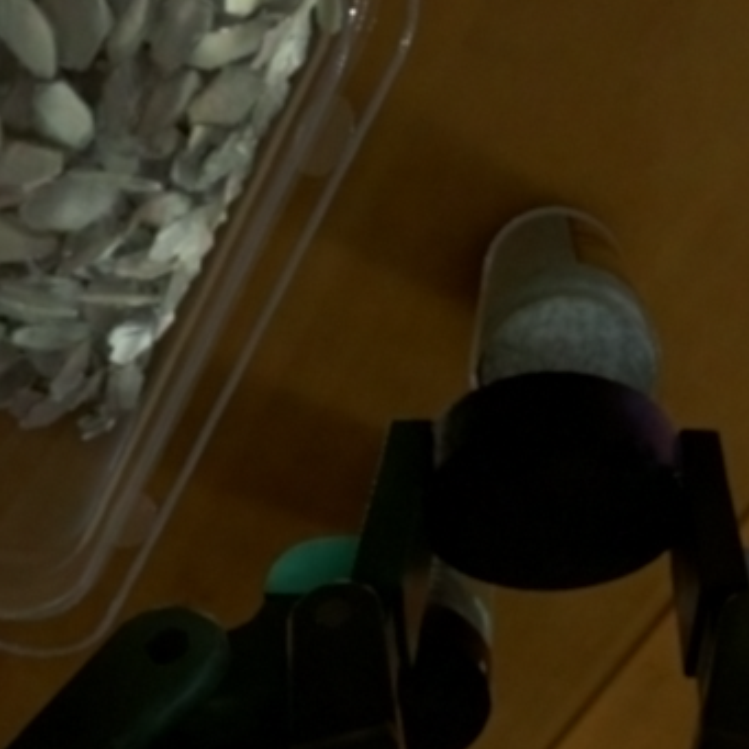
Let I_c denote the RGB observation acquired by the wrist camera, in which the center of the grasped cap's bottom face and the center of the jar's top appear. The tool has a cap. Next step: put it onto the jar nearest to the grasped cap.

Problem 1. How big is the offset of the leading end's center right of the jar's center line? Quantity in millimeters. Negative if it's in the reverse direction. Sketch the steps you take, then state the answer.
Leading end at (551, 461), jar at (567, 380)
Gap along the axis ≈ 37.1 mm
Pushed straight on, it lands at (546, 381)
Its miss has a component of 20.3 px left
Scale that way ≈ 4.71 px/mm
Offset = 20.3 / 4.71 = 4.3 mm
Answer: -4.3
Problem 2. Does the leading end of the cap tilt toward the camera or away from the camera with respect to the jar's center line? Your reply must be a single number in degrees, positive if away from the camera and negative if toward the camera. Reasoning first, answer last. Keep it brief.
If it were straight, the cap would be seen about 28° from end-on
It's seen about 50° from end-on
Its rear end leans 50 - 28 = 22° away from the camera, so its leading end points toward the camera
Answer: -22
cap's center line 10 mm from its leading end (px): (553, 508)
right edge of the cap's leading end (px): (679, 452)
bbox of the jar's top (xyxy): [482, 297, 651, 455]
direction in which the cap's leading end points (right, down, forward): [-0.06, -0.76, 0.65]
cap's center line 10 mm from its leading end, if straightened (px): (553, 490)
